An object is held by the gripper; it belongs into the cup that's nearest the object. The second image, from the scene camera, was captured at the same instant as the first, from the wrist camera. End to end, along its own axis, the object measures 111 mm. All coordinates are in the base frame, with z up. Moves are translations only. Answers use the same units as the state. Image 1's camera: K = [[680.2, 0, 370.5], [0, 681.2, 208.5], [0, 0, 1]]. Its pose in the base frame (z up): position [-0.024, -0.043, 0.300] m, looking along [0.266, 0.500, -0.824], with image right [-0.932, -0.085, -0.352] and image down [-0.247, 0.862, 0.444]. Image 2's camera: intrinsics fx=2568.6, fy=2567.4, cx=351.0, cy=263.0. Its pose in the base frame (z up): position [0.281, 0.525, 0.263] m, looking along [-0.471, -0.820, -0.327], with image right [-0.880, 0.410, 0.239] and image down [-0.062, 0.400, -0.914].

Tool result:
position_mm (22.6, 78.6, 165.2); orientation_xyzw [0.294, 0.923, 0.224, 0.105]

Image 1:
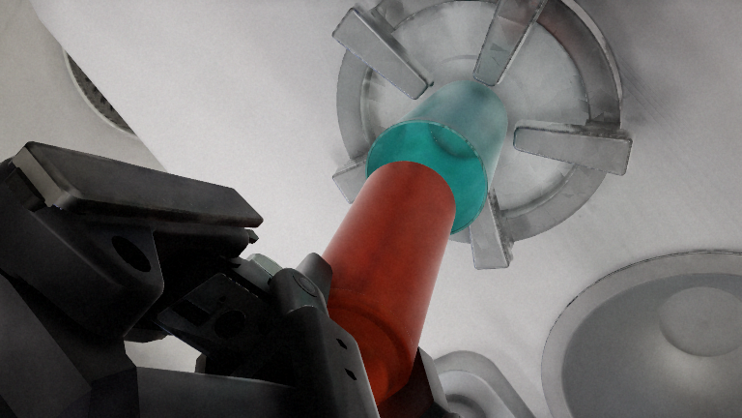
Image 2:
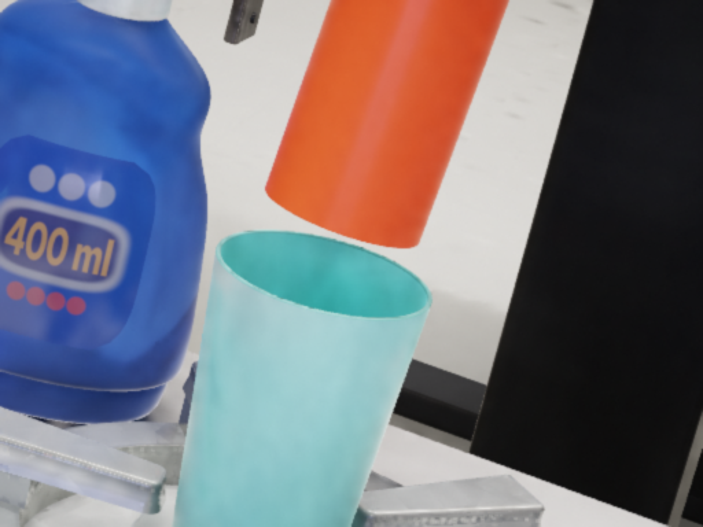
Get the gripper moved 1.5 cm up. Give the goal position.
(22.6, 78.6, 180.2)
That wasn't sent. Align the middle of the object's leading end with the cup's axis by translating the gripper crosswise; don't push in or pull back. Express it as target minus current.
(-1.4, -3.5, 0.0)
